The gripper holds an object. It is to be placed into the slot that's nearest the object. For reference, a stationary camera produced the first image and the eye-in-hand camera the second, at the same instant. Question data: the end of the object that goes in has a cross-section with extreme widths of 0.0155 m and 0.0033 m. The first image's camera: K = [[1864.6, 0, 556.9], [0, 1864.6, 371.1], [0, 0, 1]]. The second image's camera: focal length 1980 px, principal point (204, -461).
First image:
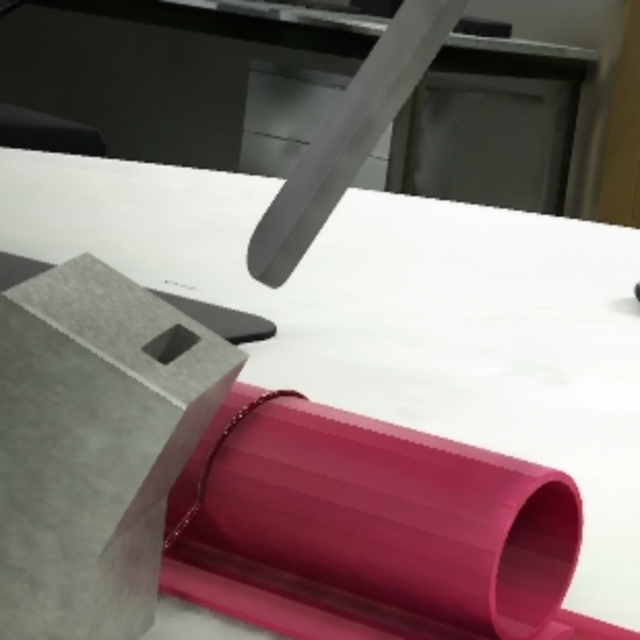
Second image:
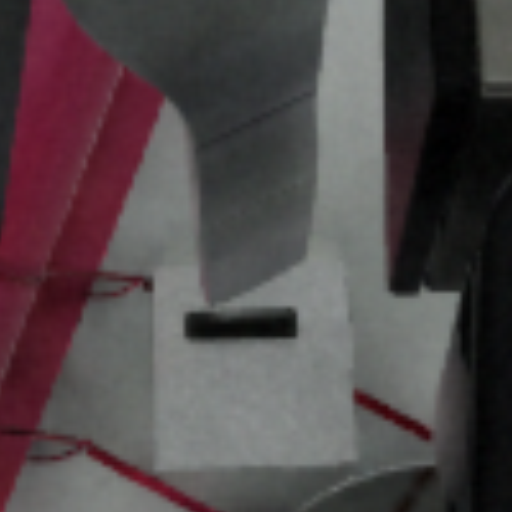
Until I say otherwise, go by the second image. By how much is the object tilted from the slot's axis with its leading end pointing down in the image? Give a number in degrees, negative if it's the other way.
+2.2
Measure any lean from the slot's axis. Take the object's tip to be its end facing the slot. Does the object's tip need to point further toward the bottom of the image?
No
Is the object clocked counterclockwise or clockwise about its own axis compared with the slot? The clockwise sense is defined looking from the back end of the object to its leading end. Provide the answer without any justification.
Counterclockwise
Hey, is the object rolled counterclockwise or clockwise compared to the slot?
Counterclockwise
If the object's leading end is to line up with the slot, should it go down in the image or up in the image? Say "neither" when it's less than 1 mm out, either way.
Down
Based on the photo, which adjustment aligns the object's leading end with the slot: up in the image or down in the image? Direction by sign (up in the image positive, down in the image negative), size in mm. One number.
-5.5
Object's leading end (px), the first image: (258, 273)
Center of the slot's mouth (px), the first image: (172, 343)
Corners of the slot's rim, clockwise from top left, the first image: (138, 348), (177, 322), (203, 339), (165, 366)
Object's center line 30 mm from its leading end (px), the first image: (381, 84)
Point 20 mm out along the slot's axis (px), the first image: (244, 220)
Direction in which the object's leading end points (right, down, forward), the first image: [-0.56, 0.79, 0.24]
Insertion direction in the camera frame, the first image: [-0.53, 0.81, 0.26]
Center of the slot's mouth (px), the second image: (241, 324)
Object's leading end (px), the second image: (254, 275)
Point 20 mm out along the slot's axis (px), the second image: (240, 314)
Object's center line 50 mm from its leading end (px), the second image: (249, 220)
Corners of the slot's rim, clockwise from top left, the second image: (184, 310), (296, 307), (298, 338), (185, 341)
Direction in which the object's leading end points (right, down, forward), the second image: [0.03, 0.46, 0.89]
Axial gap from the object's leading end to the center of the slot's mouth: 15.5 mm
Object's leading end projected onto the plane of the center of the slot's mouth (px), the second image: (254, 284)
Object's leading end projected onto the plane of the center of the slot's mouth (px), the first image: (201, 369)
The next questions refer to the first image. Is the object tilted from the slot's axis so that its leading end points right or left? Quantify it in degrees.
Left, 2.3°
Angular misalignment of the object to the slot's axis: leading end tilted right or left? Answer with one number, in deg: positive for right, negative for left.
-2.3
